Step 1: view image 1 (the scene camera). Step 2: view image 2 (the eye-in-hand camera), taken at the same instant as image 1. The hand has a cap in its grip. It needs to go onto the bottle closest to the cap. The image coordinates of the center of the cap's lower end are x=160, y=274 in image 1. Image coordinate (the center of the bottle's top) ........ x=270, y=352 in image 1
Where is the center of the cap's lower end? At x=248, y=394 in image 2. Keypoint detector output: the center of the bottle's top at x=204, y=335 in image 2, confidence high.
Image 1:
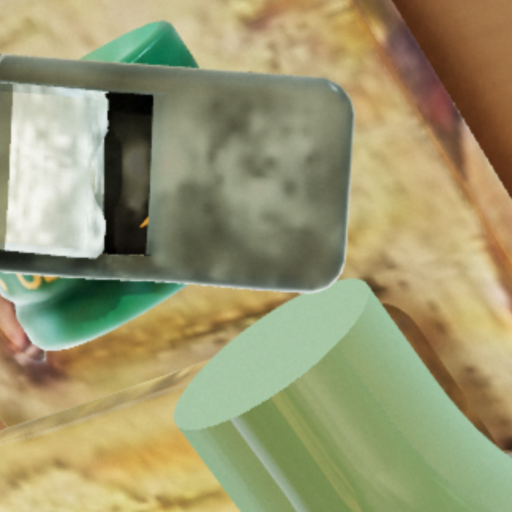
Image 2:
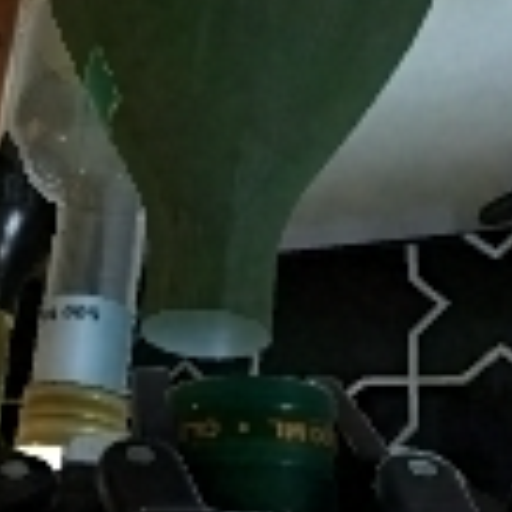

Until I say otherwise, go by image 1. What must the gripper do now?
Tilt the cap's tail end 3° left and 5° closer to the camera, pivoting on its leading end. Shift the cap 5 mm right and 8 mm closer to the camera. Then slide it straight on.
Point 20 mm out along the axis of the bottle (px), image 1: x=163, y=205
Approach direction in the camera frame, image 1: [0.57, 0.79, 0.23]
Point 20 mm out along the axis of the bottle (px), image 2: x=195, y=436
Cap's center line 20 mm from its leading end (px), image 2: x=247, y=504
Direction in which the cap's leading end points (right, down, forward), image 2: [0.04, -0.96, 0.26]
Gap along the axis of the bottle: 12 mm
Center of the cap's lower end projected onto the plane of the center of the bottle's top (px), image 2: x=252, y=334
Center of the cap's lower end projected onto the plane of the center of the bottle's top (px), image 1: x=223, y=360
